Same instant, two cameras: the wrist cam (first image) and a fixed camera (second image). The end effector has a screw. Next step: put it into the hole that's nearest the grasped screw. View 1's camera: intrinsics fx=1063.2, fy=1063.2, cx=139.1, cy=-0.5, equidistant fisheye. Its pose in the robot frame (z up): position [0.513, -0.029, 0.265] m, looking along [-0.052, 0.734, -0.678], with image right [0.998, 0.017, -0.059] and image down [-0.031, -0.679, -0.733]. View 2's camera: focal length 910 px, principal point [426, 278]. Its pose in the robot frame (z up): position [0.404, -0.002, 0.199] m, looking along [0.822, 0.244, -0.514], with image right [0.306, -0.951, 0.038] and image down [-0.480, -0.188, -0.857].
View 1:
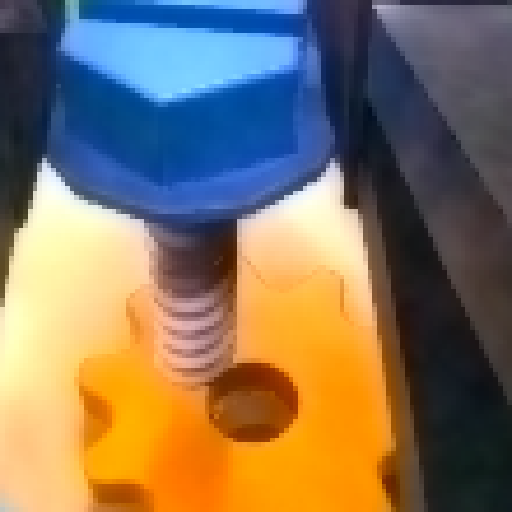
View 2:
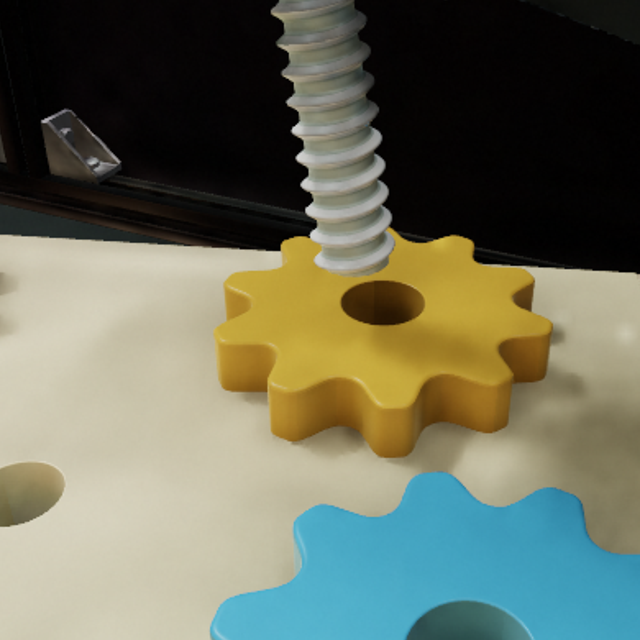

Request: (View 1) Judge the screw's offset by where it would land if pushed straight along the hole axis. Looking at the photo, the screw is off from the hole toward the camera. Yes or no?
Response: No
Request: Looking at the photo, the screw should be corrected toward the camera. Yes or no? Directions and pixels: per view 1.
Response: Yes
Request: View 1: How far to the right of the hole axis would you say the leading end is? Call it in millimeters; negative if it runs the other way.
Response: -8.3
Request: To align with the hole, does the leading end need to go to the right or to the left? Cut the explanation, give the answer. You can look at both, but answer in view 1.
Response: Right
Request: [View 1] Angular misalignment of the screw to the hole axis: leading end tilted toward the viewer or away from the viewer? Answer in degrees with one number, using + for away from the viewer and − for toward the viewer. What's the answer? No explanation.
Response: -8.1
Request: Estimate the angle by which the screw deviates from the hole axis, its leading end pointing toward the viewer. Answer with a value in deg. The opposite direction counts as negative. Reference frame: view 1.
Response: +8.1
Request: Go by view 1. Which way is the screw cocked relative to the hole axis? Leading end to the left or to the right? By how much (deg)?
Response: 0.1° right
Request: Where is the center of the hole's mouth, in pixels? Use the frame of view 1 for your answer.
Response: [252, 402]
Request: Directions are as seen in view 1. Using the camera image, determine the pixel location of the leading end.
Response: [195, 357]
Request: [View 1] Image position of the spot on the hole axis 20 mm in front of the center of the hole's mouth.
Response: [256, 337]
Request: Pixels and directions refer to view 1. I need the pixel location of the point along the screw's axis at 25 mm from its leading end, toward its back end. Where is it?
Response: [192, 239]
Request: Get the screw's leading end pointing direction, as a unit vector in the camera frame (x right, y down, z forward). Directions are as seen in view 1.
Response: [0.05, 0.82, 0.57]
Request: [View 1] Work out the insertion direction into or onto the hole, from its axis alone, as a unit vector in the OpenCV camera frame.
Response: [0.06, 0.73, 0.68]
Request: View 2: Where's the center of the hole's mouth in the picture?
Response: [383, 301]
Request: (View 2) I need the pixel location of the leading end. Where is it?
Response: [352, 264]
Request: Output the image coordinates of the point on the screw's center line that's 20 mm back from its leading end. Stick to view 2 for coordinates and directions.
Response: [332, 135]
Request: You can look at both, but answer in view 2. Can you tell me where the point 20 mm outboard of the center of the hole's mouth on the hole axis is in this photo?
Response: [385, 188]
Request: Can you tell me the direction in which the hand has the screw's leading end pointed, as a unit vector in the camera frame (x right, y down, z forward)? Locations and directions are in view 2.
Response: [0.10, 0.88, 0.47]
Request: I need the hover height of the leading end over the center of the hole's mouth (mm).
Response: 11.0
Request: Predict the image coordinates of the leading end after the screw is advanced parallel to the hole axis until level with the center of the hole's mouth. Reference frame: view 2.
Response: [352, 326]
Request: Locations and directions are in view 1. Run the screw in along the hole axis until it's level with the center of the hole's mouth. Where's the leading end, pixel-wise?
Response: [196, 391]
